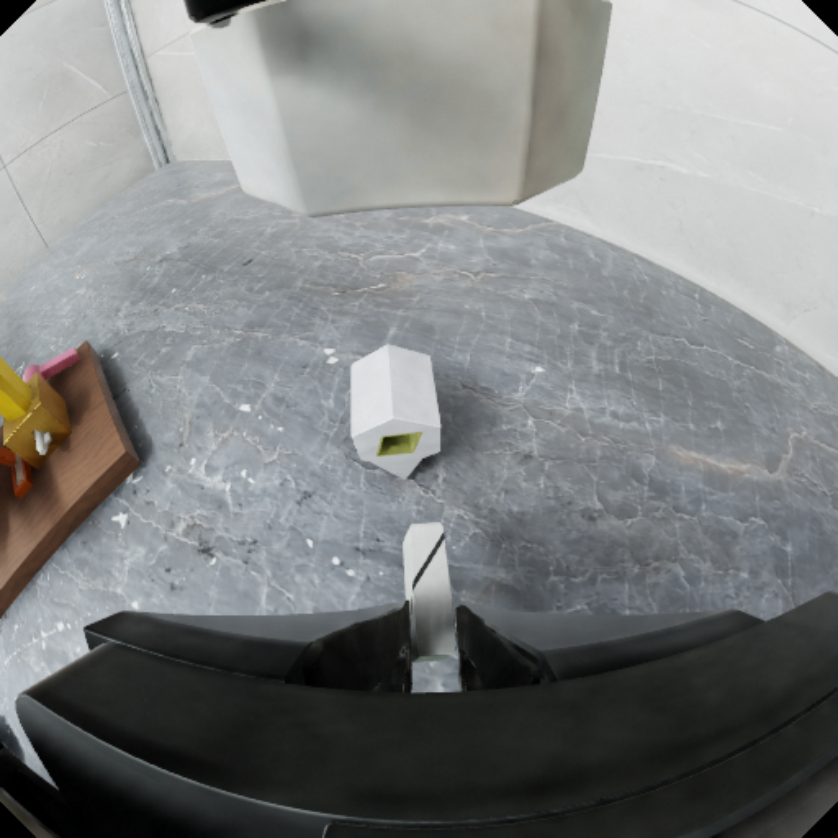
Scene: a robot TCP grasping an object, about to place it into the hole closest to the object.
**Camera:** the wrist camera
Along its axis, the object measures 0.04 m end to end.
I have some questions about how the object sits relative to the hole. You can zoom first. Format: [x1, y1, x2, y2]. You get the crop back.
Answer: [130, 310, 540, 720]
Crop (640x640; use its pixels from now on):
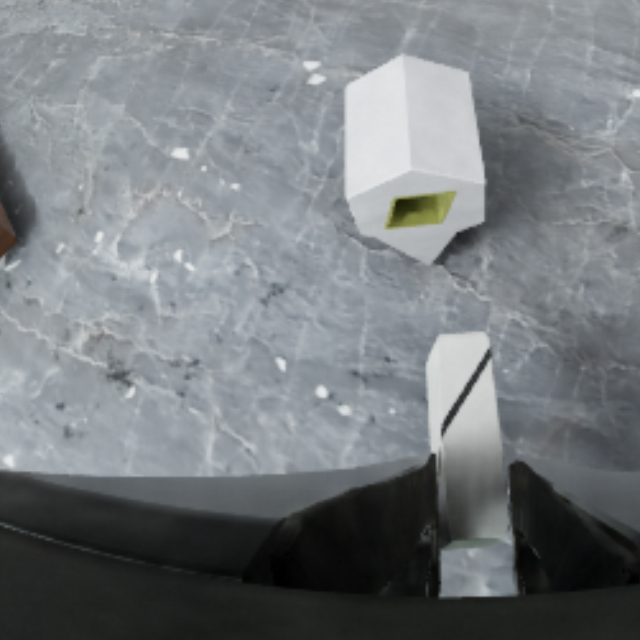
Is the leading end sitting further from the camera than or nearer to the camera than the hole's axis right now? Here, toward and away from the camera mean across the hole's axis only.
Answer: Nearer
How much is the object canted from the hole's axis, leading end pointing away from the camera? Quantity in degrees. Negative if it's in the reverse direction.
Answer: 13
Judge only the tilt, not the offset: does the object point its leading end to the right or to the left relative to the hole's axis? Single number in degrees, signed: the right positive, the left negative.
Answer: 2
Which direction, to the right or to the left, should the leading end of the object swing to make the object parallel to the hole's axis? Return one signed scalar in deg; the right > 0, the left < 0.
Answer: -2
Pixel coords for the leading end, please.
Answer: (456, 343)
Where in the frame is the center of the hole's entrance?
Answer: (419, 211)
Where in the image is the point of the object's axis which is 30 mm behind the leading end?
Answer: (468, 489)
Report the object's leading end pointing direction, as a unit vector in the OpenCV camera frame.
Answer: [-0.07, -0.69, 0.72]
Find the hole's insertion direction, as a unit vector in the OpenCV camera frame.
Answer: [-0.10, -0.83, 0.54]
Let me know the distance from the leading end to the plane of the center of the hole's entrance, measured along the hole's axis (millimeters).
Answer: 33 mm
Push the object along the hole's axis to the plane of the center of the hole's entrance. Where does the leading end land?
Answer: (440, 199)
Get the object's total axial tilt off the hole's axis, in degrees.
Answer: 13°
